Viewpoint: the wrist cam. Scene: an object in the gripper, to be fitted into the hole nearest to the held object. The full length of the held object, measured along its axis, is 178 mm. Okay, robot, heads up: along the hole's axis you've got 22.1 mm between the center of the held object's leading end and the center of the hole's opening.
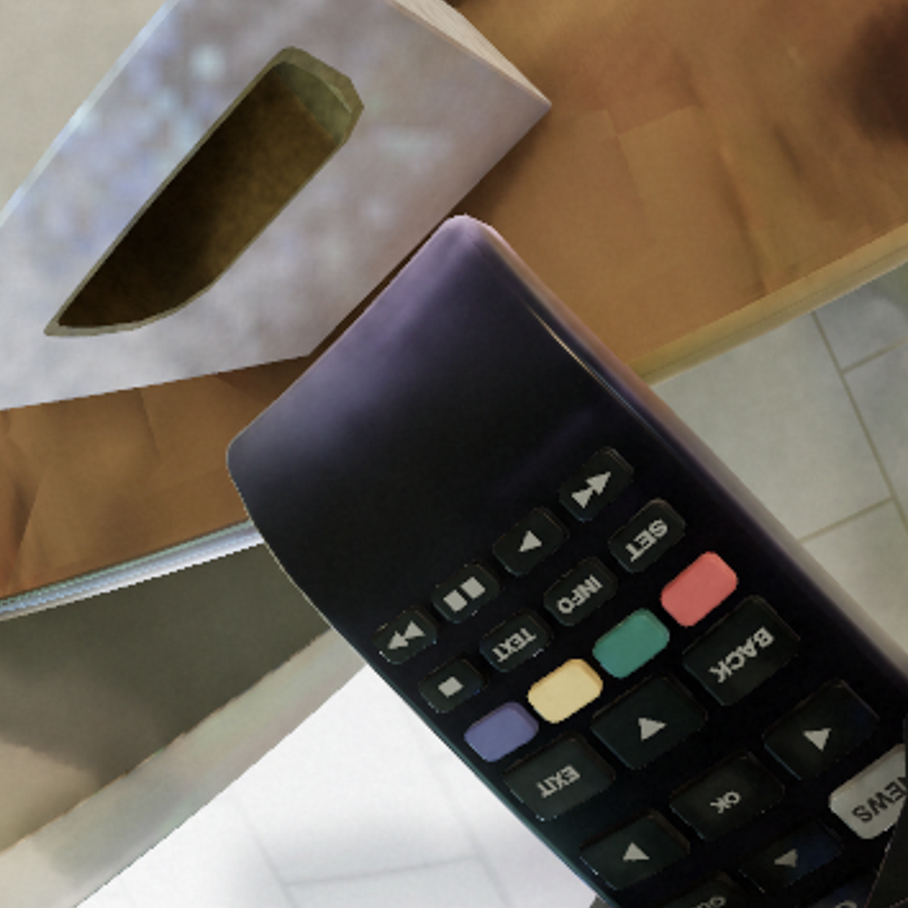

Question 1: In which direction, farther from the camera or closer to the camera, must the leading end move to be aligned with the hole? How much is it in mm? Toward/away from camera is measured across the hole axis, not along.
closer, 2.1 mm
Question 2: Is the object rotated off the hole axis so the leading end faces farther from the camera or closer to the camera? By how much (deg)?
0 deg
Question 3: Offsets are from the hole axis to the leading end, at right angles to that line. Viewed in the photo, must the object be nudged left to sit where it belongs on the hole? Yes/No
Yes
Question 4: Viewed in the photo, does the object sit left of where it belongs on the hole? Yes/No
No
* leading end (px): (350, 331)
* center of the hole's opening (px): (218, 210)
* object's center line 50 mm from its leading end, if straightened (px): (632, 643)
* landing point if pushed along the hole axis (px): (243, 199)
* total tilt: 0 deg
